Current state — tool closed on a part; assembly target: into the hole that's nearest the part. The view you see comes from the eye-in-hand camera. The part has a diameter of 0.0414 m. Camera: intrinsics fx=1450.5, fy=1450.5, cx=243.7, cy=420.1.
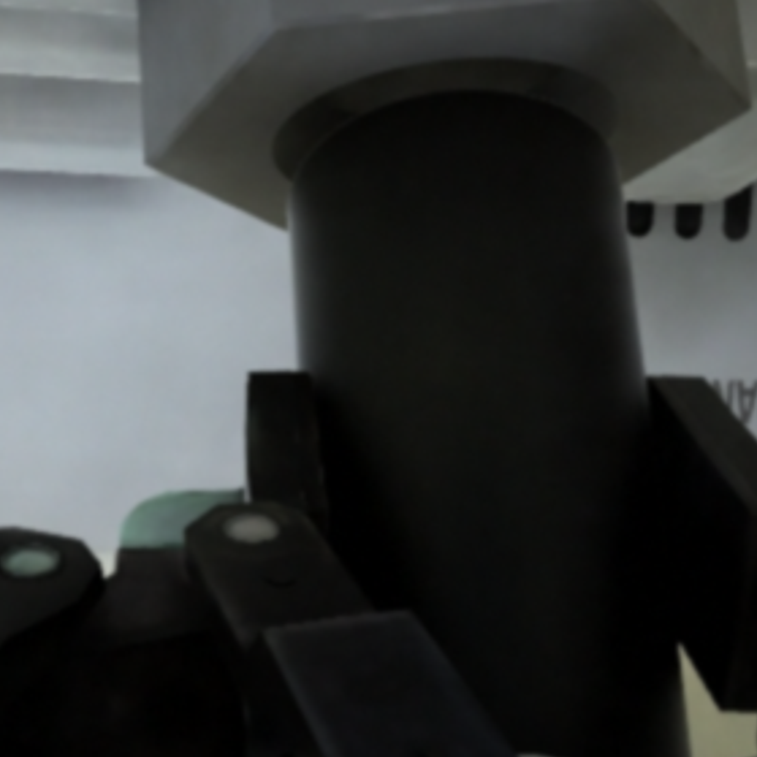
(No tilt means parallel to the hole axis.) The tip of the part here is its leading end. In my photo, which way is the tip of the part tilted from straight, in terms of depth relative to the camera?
Away from the camera
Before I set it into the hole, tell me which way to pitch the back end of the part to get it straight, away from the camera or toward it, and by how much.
Away from the camera by 14°
